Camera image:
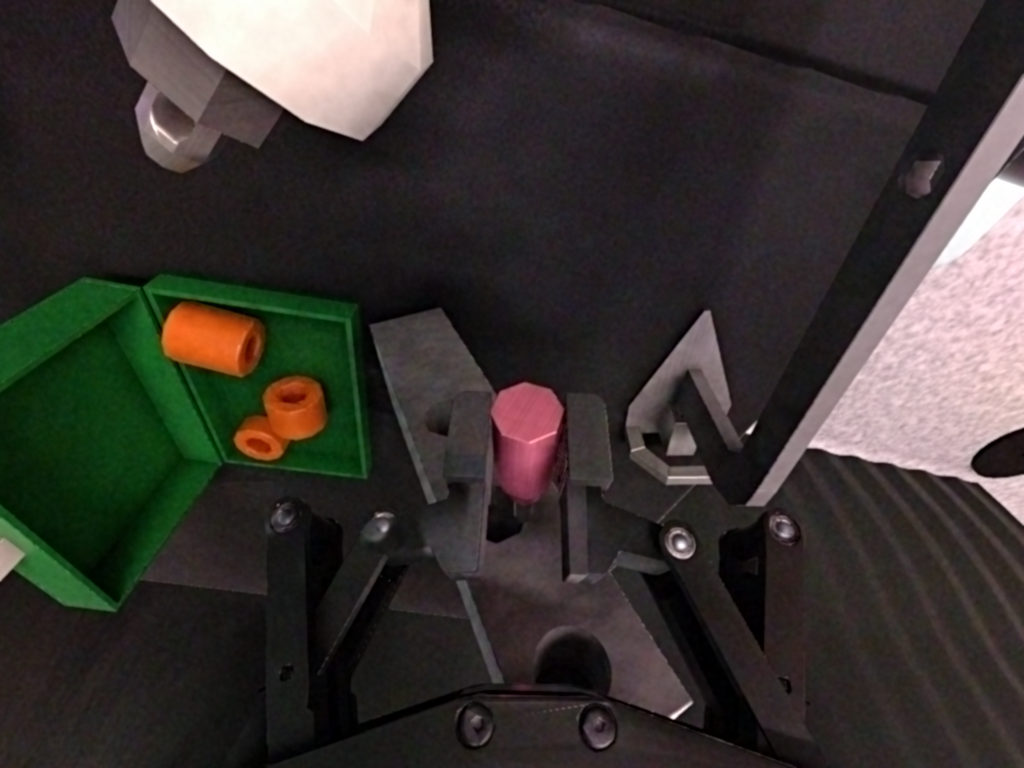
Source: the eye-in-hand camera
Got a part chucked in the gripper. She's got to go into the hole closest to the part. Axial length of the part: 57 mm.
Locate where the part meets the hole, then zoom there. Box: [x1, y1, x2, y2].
[370, 390, 590, 610]
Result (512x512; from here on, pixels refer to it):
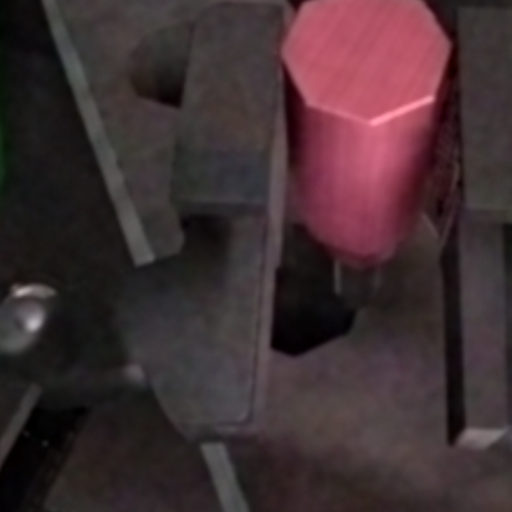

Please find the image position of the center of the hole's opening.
x=293, y=285

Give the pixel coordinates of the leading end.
x=356, y=301

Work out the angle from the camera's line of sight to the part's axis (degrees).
21 deg

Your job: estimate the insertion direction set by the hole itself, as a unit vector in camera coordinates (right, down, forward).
[0.02, 0.74, 0.67]

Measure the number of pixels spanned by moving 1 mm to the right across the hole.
7.5

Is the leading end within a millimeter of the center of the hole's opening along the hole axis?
yes

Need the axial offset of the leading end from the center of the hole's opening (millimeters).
0.7 mm

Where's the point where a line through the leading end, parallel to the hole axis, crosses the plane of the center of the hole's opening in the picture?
x=356, y=304

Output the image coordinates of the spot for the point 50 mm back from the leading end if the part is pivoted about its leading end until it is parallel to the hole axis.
x=357, y=29

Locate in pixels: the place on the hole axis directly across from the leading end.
x=293, y=282

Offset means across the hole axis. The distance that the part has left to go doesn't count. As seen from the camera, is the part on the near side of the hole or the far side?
near

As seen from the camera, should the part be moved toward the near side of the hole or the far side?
far

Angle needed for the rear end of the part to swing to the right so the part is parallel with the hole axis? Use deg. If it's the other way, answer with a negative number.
0

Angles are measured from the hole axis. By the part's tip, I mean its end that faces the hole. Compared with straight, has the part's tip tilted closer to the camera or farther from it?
Farther from the camera.

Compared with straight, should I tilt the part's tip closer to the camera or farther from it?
Closer to the camera.
